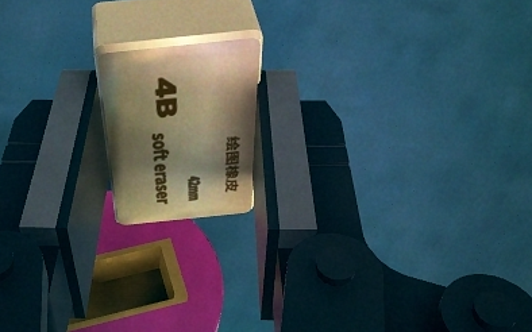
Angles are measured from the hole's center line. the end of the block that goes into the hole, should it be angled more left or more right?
left

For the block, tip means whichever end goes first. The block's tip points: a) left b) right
b

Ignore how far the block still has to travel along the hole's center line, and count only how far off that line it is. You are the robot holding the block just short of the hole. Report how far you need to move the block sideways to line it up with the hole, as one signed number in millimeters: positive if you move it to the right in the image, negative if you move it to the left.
-15.6 mm

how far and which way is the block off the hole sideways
15.6 mm right

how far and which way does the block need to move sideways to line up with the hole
15.6 mm left

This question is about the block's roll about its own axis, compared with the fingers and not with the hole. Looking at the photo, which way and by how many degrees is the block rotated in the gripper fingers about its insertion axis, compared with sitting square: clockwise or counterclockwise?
counterclockwise, 9°

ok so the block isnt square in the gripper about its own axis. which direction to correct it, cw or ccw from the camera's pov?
cw

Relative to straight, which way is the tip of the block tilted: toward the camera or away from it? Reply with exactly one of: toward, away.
toward

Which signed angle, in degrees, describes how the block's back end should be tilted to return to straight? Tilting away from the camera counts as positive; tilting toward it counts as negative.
-10°

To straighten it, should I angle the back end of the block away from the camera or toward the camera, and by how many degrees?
Toward the camera, 10 degrees

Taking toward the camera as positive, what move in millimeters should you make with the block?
-3.0 mm

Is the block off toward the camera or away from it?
toward

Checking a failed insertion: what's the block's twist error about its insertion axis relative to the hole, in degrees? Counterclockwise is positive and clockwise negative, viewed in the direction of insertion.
-9°
